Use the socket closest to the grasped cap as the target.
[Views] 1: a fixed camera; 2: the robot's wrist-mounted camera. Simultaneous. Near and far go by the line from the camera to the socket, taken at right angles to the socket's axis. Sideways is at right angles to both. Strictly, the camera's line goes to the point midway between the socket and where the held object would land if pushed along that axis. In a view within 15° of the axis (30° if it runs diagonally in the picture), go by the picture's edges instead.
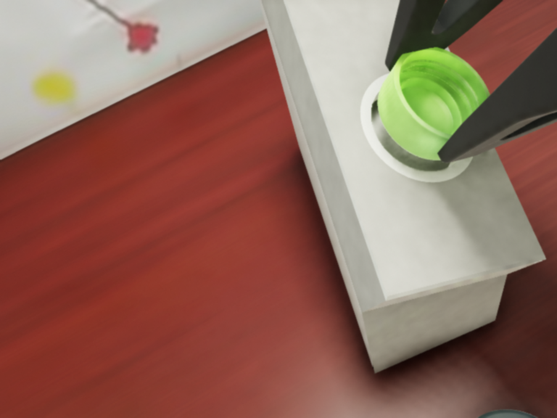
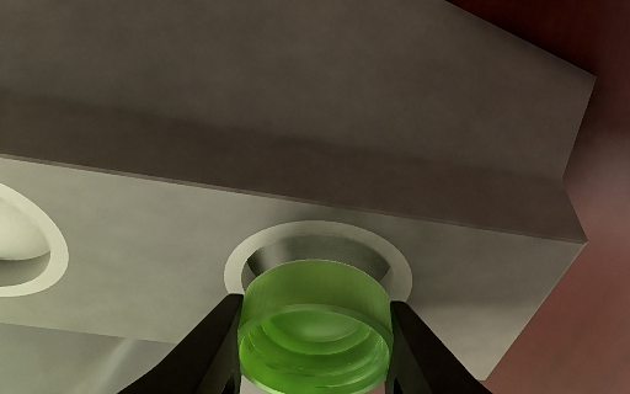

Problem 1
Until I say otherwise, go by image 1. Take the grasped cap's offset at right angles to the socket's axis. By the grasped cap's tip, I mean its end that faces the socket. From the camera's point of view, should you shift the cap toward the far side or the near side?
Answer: The far side
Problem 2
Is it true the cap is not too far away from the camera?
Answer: Yes
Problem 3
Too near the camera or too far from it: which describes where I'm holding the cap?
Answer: Too near the camera.
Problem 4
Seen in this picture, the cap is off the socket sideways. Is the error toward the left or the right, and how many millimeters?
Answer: Toward the left, 1 mm
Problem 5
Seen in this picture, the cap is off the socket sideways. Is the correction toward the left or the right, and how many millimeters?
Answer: Toward the right, 1 mm
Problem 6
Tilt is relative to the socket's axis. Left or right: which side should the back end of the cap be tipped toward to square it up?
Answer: Left
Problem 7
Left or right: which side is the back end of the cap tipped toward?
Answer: Right
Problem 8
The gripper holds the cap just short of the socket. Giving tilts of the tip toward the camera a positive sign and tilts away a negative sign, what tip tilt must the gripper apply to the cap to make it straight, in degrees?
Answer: -4°
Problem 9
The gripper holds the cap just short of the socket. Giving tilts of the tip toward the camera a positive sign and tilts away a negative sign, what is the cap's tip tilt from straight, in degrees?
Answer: +4°
